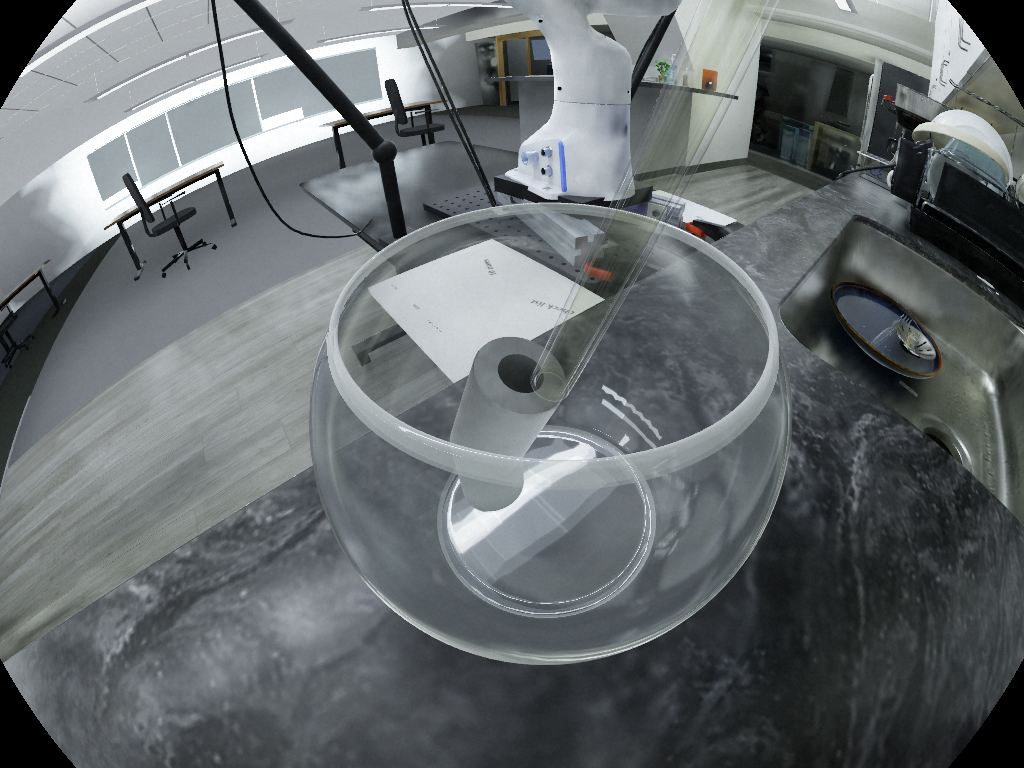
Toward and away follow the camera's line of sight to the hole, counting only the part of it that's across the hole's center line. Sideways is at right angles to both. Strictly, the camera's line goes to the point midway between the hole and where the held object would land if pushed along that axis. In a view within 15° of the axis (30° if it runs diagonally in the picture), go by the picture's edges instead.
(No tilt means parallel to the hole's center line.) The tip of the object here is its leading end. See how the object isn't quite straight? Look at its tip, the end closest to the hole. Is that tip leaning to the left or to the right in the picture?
Right
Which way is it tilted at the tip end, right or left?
right
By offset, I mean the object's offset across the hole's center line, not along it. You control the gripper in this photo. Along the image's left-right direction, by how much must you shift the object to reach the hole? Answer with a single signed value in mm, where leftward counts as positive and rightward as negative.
+7.8 mm
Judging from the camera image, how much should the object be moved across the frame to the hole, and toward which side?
7.8 mm toward the left
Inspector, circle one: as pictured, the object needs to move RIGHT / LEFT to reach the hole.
Left
